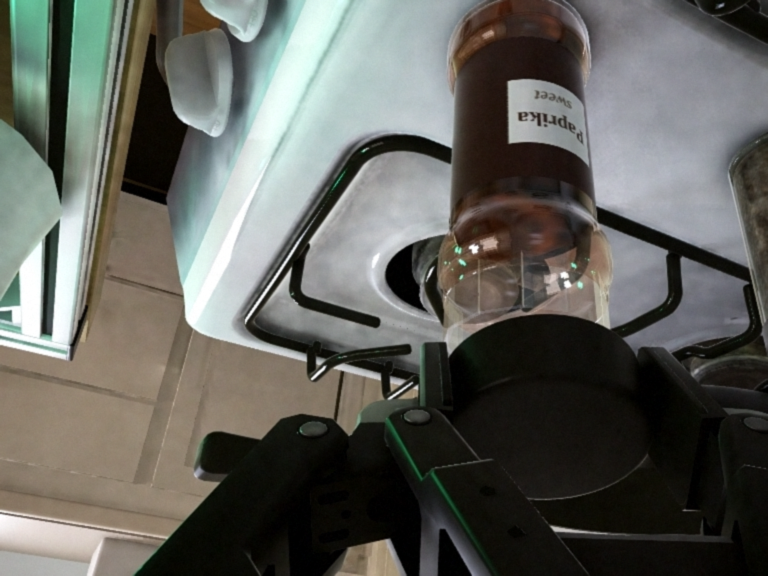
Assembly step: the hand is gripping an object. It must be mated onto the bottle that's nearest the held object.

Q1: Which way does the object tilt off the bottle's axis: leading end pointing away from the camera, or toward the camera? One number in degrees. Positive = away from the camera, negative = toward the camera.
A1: +18
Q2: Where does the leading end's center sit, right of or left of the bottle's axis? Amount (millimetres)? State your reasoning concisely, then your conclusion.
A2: Leading end at (538, 383), bottle at (524, 344)
Gap along the axis ≈ 11.3 mm
Pushed straight on, it lands at (536, 344)
Its miss has a component of 11.9 px right
Scale that way ≈ 3.85 px/mm
Offset = 11.9 / 3.85 = 3.1 mm
=> 3.1 mm right
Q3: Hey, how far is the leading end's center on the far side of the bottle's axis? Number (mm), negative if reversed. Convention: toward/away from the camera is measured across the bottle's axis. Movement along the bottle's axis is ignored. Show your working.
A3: Leading end at (538, 383), bottle at (524, 344)
Gap along the axis ≈ 11.3 mm
Pushed straight on, it lands at (536, 344)
Its miss has a component of 0.4 px toward the camera
Scale that way ≈ 1.63 px/mm
Offset = 0.4 / 1.63 = 0.2 mm
=> -0.2
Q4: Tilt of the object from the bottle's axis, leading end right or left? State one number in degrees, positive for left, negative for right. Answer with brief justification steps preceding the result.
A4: Leading end at (538, 383)
10 mm back along its center line: (542, 414)
If it were straight, that would be at (539, 421)
The difference has a component of 2.6 px right
At about 4.15 px/mm, that's 2.6 / 4.15 = 0.6 mm
Its rear end leans asin(0.6 / 10) = 3° that way, so its leading end points left
=> +3
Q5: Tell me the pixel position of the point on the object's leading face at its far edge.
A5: (541, 442)
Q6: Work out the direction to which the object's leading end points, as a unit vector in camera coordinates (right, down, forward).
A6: [0.08, -0.66, 0.75]
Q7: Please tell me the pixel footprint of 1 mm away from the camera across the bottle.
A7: 1.6
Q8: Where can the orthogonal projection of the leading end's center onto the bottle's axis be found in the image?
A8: (525, 384)
